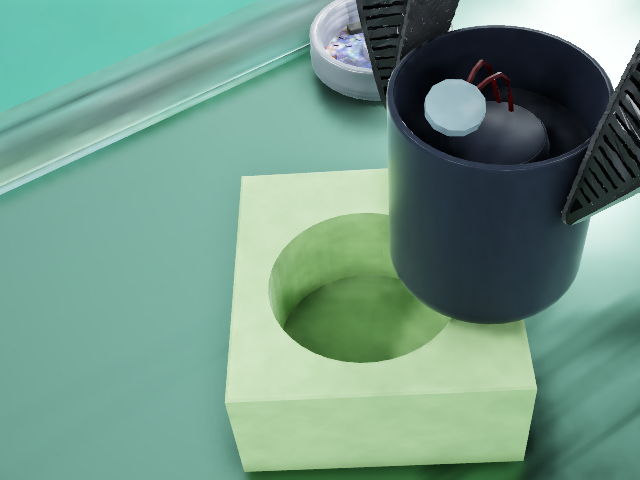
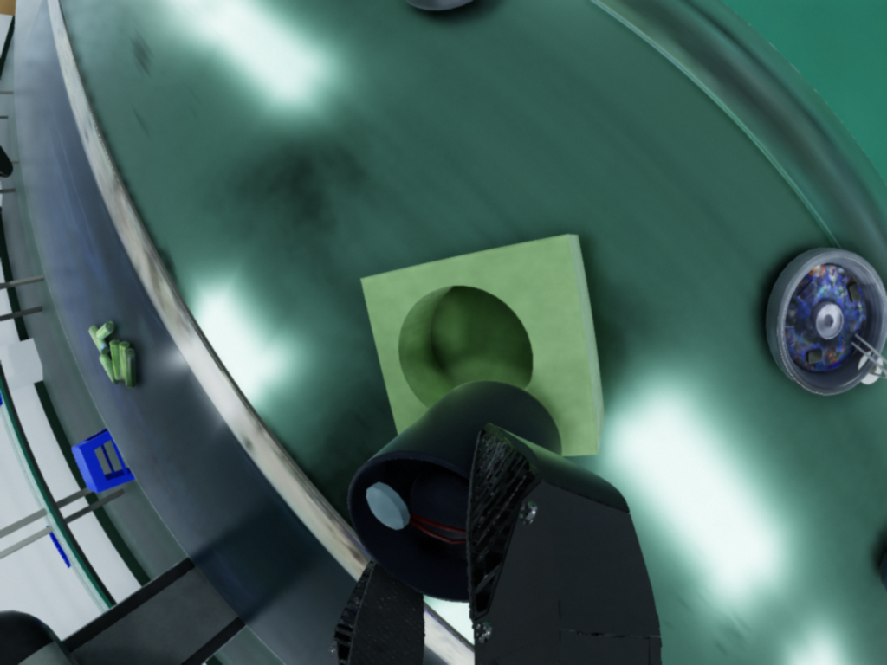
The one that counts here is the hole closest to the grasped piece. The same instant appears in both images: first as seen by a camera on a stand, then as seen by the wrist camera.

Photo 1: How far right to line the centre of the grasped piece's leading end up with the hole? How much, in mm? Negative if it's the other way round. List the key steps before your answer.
Leading end at (483, 251), hole at (363, 282)
Gap along the axis ≈ 2.8 mm
Pushed straight in, it lands at (482, 256)
Its miss has a component of 118.8 px right
Scale that way ≈ 3.0 px/mm
Offset = 118.8 / 3.0 = 39.6 mm
=> -39.6
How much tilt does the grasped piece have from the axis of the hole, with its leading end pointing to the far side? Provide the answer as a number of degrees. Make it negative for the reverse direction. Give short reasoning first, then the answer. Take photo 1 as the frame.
If it were straight, the grasped piece would be seen about 41° from end-on
It's seen about 41° from end-on
Its tail end leans 41 - 41 = 0°
=> 0
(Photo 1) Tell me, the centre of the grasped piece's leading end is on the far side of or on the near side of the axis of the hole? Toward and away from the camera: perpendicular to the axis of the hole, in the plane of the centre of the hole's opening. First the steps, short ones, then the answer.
Photo 1: leading end at (483, 251), hole at (363, 282)
Photo 2: leading end at (494, 443), hole at (461, 357)
Let g be the gap along the axis, d the offset away from photo 1's camera, and s the offset to the right in photo 1
s ≈ 39.5 mm
In photo 1 it looks 8.2 mm out along the axis: 0.63 g + 0.77 d - 0.08 s = 8.2
In photo 2 it looks 11.3 mm out along the axis: 0.45 g - 0.75 d + 0.49 s = 11.3
Solving: g = 2.8 mm, d = 12.4 mm
=> Far side
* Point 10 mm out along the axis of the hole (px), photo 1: (362, 263)
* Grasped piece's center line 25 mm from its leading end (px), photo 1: (488, 199)
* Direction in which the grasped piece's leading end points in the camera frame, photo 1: [0.07, 0.66, 0.75]
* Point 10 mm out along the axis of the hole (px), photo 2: (453, 364)
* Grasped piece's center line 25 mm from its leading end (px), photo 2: (475, 471)
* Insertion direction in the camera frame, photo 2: [0.40, -0.22, 0.89]
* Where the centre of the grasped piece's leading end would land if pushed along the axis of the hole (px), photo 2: (496, 440)
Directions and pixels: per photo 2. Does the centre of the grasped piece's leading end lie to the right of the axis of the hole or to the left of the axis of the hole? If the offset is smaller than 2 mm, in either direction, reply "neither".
Right
